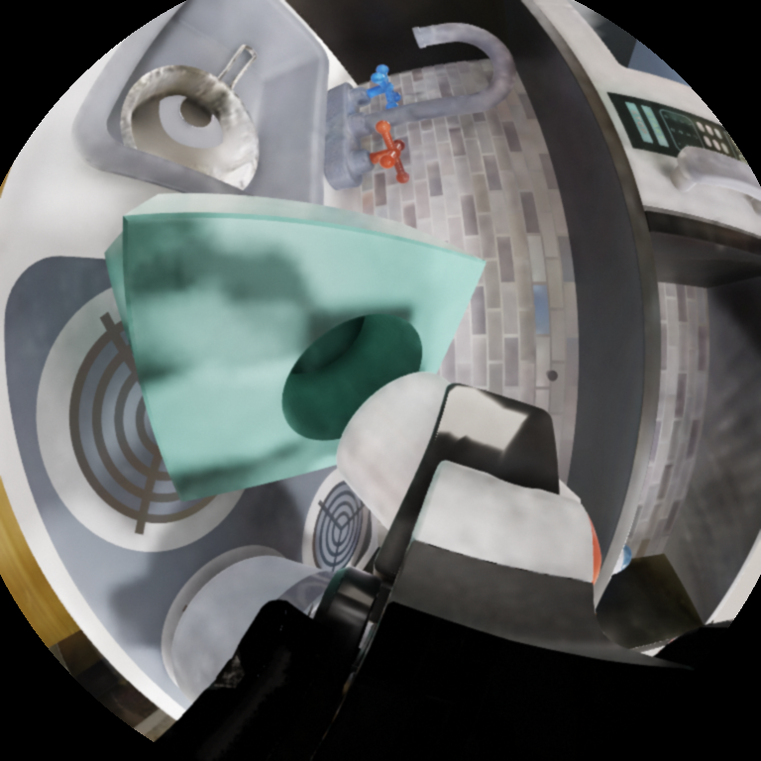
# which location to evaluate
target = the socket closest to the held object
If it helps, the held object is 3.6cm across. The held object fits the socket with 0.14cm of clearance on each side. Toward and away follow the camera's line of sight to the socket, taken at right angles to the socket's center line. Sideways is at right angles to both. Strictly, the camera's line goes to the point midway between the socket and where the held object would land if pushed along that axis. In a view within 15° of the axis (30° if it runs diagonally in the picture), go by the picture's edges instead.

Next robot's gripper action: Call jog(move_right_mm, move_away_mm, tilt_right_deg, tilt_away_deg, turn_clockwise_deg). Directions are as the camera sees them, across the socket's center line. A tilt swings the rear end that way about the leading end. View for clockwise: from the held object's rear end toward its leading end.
jog(-0.3, -11.0, -6, 3, 0)
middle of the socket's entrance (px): [358, 385]
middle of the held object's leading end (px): [393, 428]
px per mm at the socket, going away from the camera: 2.6
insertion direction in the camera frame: [-0.52, -0.61, 0.60]
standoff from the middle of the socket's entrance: 9.5 mm
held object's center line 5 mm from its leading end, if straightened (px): [404, 442]
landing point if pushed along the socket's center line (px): [374, 404]
